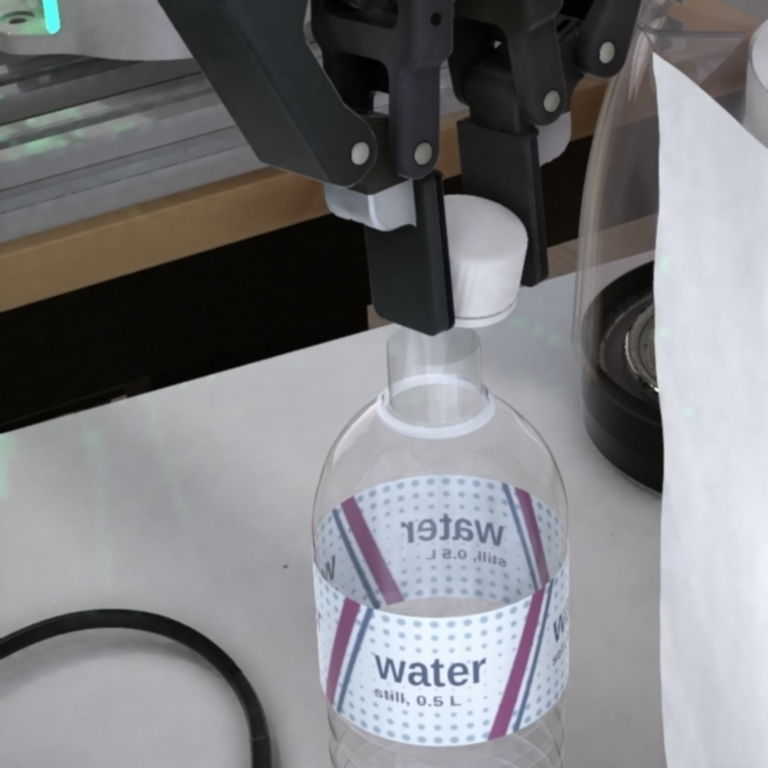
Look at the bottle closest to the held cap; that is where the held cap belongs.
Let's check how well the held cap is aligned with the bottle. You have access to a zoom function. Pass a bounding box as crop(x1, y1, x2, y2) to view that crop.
crop(330, 190, 570, 430)
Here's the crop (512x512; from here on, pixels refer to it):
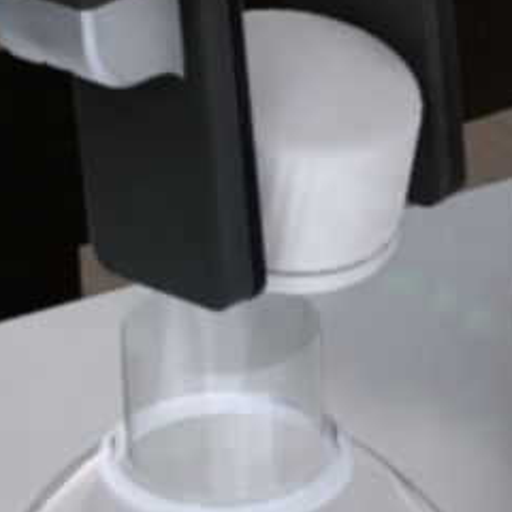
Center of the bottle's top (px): (219, 324)
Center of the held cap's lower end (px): (272, 214)
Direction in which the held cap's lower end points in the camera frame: [-0.13, 0.76, 0.63]
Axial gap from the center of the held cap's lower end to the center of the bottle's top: 0.0151 m
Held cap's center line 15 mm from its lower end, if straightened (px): (269, 90)
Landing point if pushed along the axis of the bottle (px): (275, 335)
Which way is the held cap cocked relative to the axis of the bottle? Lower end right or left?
Left
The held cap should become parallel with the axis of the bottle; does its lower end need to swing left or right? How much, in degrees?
Right, 10°
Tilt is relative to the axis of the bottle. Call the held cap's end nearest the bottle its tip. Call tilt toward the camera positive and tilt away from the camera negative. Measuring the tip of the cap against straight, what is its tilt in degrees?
-10°
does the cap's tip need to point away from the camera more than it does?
no
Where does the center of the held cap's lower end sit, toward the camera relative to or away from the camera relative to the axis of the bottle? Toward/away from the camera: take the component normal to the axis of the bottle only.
Toward
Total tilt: 14°
